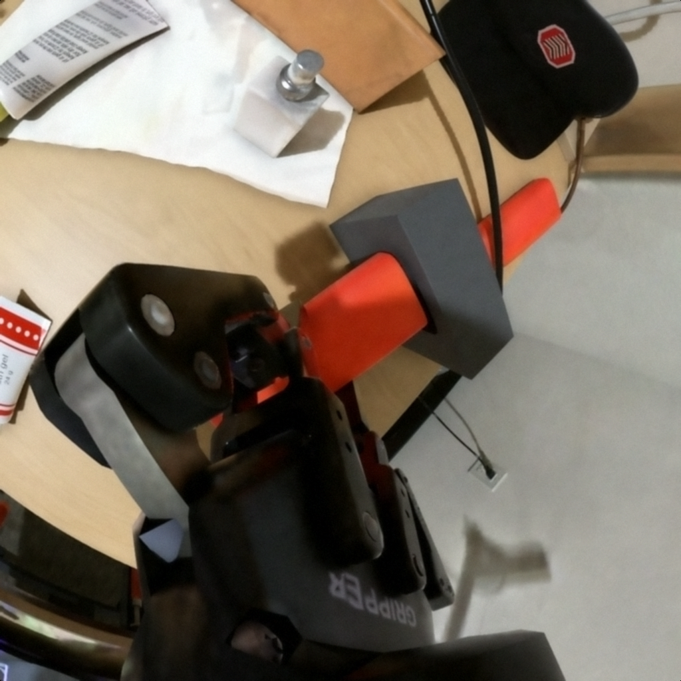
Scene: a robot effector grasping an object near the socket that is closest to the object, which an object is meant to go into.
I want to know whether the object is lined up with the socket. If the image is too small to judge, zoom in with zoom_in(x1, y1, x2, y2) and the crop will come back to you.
zoom_in(200, 190, 460, 450)
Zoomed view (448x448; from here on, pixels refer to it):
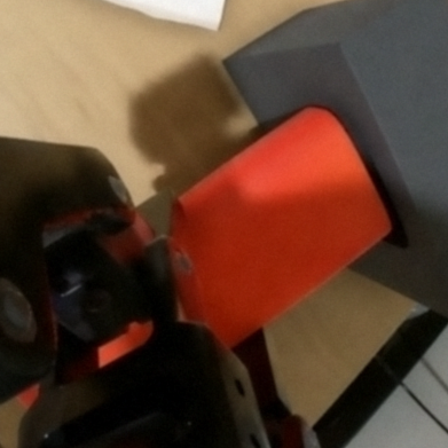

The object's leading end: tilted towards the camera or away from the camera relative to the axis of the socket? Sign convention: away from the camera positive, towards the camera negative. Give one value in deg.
-4

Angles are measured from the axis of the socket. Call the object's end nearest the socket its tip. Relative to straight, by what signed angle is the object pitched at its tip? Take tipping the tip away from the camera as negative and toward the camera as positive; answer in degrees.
+4°

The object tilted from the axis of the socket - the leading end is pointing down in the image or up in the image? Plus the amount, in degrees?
Down, 2°

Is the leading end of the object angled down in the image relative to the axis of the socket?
Yes

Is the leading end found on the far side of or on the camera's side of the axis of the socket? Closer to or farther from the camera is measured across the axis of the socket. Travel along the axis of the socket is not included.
Camera's side
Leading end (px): (350,169)
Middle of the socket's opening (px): (365,188)
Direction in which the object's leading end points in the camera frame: [0.80, -0.59, 0.11]
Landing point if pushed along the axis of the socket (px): (357,164)
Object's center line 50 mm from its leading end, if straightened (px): (206,281)
